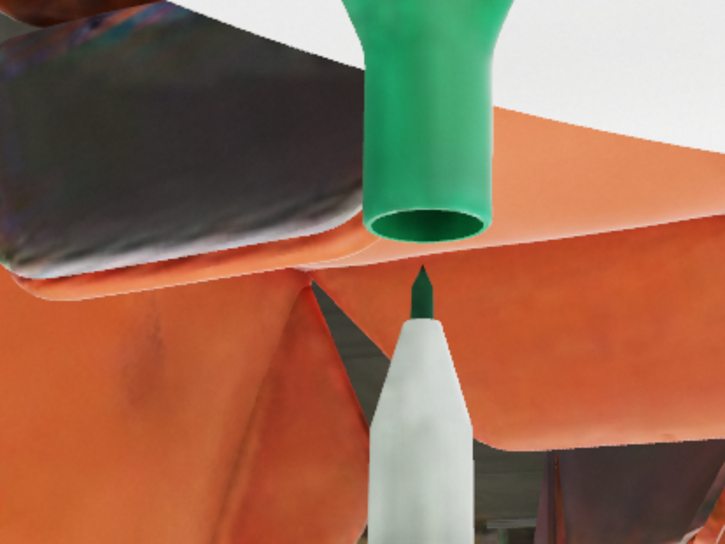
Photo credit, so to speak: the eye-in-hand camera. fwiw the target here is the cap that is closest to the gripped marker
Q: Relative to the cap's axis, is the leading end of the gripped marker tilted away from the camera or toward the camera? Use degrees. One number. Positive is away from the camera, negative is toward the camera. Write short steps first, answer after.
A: If it were straight, the gripped marker would be seen about 74° from end-on
It's seen about 75° from end-on
Its tail end leans 75 - 74 = 1° away from the camera, so its leading end points toward the camera
Answer: -1

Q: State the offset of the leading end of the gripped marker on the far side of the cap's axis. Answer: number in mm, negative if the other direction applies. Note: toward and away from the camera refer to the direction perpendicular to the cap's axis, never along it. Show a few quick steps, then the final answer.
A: Leading end at (422, 263), cap at (427, 226)
Gap along the axis ≈ 3.8 mm
Pushed straight in, it lands at (422, 219)
Its miss has a component of 6.4 px toward the camera
Scale that way ≈ 3.48 px/mm
Offset = 6.4 / 3.48 = 1.8 mm
Answer: -1.8

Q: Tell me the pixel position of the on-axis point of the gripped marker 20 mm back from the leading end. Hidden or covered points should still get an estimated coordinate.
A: (420, 501)

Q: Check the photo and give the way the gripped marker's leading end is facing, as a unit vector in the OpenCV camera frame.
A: [0.04, -0.98, 0.18]

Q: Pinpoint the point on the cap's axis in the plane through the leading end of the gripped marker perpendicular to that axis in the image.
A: (426, 269)

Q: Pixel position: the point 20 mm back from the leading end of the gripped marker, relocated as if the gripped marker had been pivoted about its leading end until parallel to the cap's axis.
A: (420, 501)
